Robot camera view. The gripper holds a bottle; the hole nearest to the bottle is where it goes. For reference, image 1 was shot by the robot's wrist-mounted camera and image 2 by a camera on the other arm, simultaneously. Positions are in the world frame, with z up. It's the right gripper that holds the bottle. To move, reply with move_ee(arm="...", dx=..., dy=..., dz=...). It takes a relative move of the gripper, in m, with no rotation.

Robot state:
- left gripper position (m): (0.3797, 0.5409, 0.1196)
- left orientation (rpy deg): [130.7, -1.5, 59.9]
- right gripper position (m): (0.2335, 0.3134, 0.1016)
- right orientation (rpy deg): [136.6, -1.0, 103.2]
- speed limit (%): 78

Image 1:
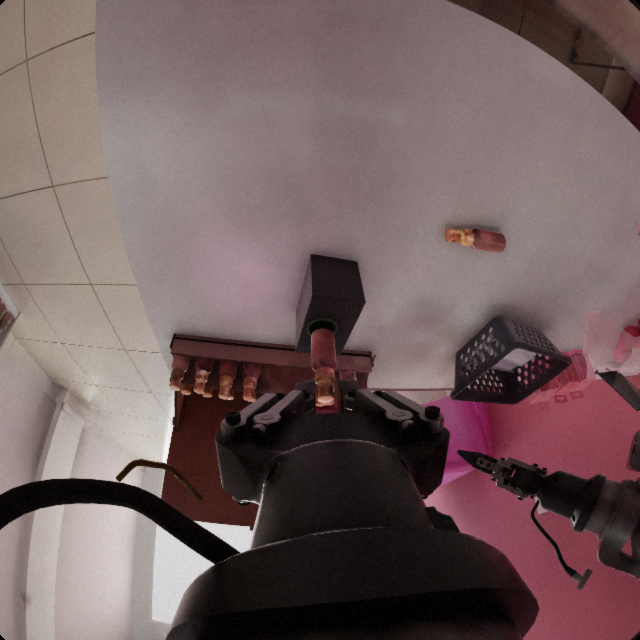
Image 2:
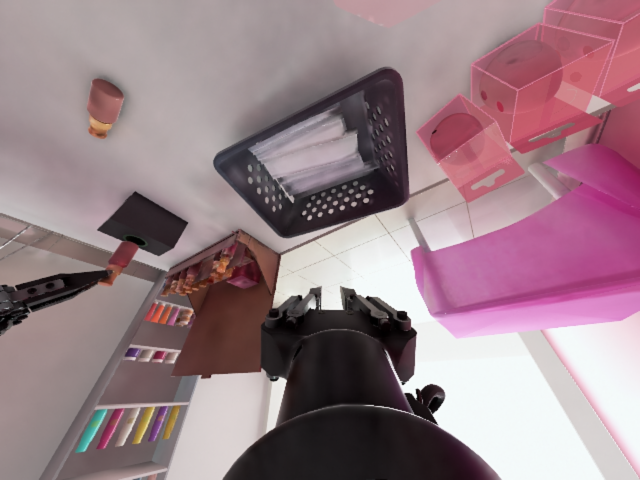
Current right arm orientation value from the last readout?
[136.6, -1.0, 103.2]
